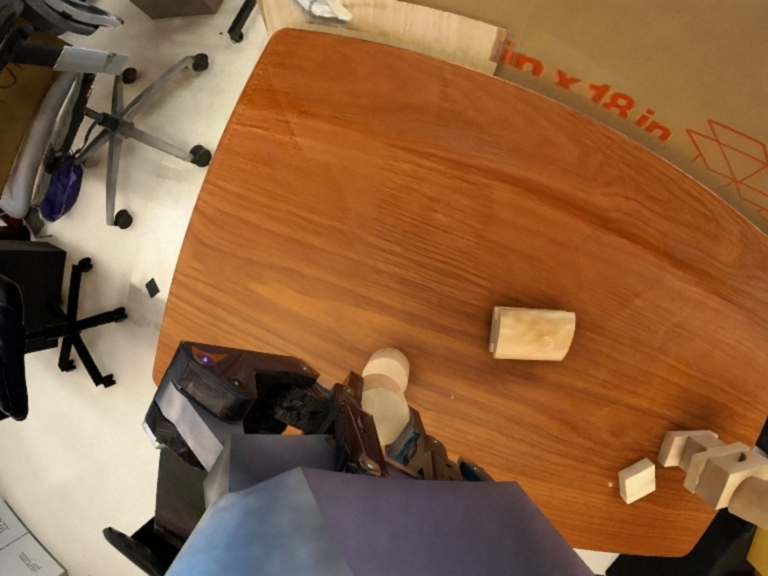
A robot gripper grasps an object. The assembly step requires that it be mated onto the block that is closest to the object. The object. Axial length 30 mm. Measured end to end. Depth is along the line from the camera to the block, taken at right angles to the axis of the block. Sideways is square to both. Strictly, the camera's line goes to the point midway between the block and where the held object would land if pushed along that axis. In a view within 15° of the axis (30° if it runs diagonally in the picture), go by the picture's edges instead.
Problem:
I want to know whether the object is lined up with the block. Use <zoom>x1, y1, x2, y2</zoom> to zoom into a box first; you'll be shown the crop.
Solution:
<zoom>330, 340, 440, 450</zoom>
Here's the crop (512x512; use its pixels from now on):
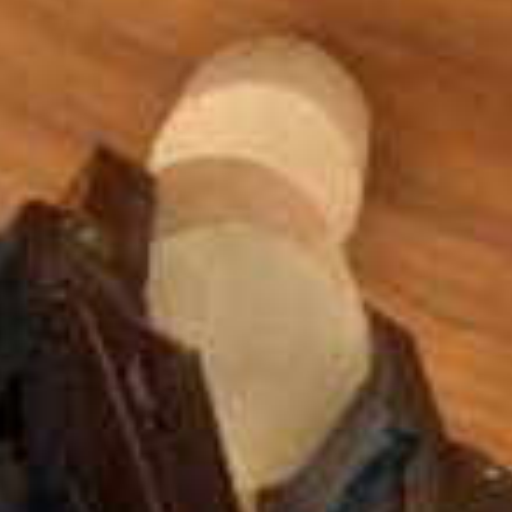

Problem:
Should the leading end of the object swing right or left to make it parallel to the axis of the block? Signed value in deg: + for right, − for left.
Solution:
+7

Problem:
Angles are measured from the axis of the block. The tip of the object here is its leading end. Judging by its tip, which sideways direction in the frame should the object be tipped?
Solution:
Right

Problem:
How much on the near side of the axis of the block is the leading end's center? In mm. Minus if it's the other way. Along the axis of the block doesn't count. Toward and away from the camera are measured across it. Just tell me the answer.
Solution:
-0.2

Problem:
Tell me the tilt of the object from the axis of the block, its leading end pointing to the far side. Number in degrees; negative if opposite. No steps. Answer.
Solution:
+6
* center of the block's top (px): (253, 185)
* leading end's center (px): (215, 275)
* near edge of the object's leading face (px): (259, 159)
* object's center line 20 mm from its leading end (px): (219, 332)
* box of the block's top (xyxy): [147, 82, 360, 286]
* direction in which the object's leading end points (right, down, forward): [-0.04, 0.01, 1.00]
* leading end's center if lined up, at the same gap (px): (218, 275)
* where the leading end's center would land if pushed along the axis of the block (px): (250, 186)
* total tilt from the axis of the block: 9°
